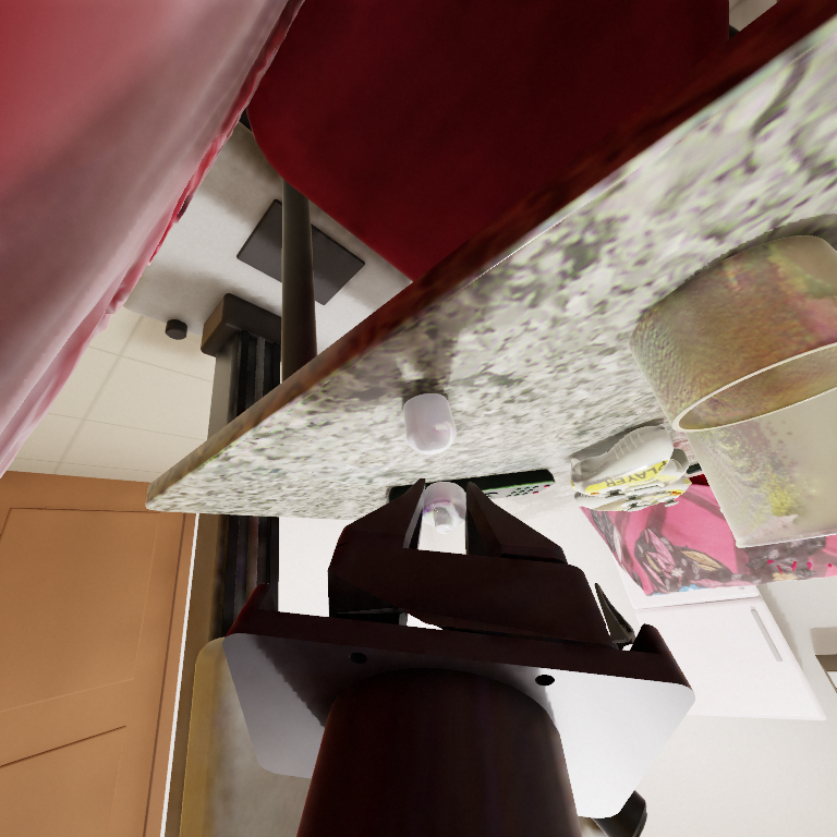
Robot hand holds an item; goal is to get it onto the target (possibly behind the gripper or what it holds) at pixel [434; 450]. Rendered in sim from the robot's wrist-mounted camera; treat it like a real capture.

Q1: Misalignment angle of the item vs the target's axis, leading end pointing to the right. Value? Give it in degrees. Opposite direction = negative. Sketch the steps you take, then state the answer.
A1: Leading end at [444, 495]
20 mm back along its center line: [443, 527]
If it were straight, that would be at [452, 534]
The difference has a component of 7.3 px to the left
At about 2.03 px/mm, that's 7.3 / 2.03 = 3.6 mm
Its rear end leans asin(3.6 / 20) = 10° that way, so its leading end points to the right
Answer: 10
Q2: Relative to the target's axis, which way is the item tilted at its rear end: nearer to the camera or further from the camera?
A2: Nearer
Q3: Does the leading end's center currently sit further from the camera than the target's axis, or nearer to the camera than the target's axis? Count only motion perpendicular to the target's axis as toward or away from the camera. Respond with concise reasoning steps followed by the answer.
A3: Leading end at [444, 495], target at [434, 450]
Gap along the axis ≈ 28.0 mm
Pushed straight on, it lands at [434, 446]
Its miss has a component of 3.2 px nearer to the camera
Scale that way ≈ 0.62 px/mm
Offset = 3.2 / 0.62 = 5.2 mm
Answer: Nearer
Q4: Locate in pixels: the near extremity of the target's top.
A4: [433, 444]
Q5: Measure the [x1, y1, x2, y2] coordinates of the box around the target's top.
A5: [420, 444, 448, 455]
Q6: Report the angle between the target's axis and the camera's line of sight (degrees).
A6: 70
